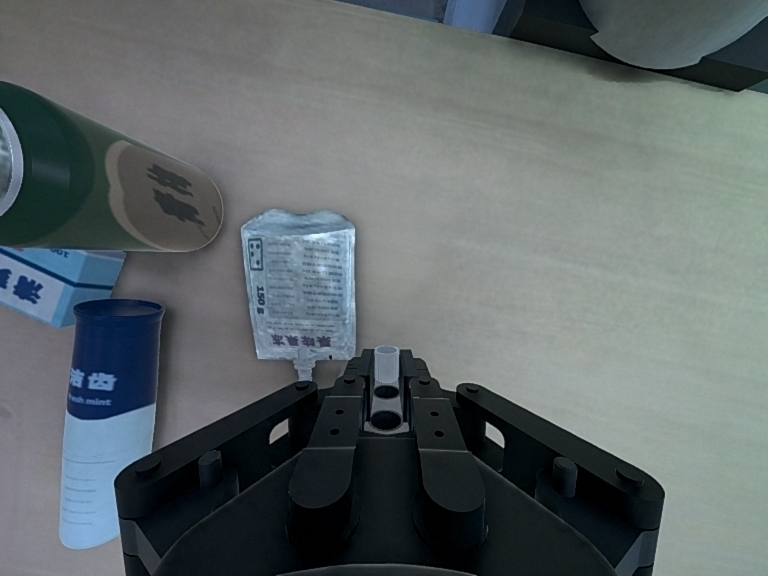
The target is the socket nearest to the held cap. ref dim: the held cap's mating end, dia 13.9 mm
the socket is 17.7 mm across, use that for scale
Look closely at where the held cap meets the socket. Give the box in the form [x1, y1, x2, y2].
[320, 320, 440, 440]
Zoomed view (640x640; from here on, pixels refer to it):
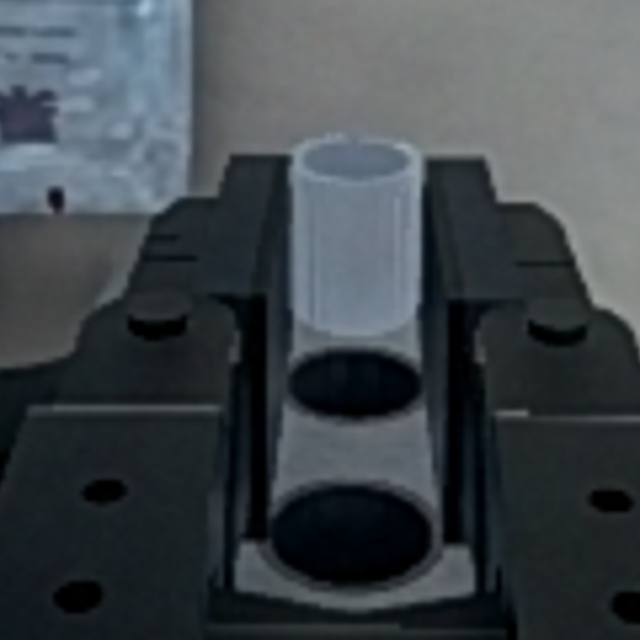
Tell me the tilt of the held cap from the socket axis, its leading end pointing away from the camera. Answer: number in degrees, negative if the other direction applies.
0
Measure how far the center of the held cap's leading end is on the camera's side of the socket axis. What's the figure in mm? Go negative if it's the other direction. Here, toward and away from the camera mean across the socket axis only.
-4
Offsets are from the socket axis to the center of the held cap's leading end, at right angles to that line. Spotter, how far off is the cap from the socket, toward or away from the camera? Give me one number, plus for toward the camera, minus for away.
-4 mm
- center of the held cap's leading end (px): (353, 312)
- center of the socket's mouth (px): (350, 532)
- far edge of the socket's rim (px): (351, 484)
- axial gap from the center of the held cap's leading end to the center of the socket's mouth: 23 mm
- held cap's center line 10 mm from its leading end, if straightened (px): (354, 222)
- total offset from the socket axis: 4 mm
